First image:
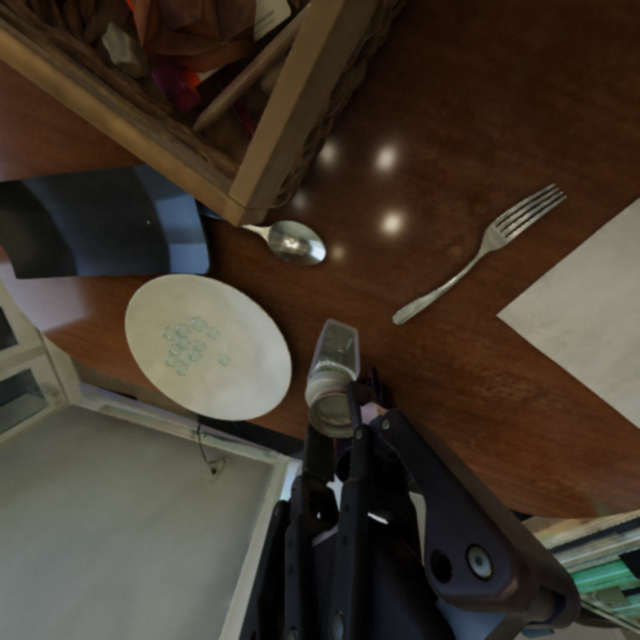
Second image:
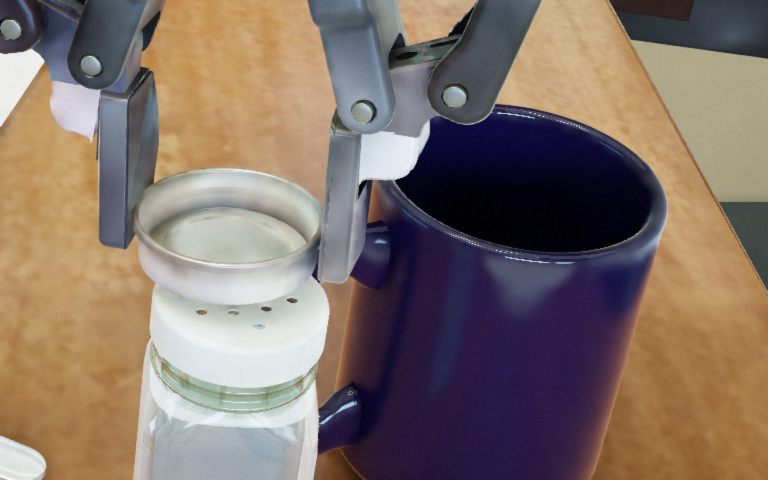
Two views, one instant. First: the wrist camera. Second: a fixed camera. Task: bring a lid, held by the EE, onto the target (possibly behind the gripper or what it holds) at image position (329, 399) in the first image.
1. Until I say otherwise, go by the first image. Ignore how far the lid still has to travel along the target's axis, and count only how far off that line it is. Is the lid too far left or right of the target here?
right
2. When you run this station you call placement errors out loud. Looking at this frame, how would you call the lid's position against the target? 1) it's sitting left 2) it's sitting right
2
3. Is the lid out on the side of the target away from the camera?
No
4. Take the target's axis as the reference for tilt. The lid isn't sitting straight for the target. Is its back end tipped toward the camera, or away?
Toward
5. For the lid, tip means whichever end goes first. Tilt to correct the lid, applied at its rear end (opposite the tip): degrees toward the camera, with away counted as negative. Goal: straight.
-2°
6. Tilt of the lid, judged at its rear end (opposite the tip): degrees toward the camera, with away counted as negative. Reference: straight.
2°
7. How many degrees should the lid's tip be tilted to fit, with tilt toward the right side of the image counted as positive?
3°
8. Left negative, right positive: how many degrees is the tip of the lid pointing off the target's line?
-3°
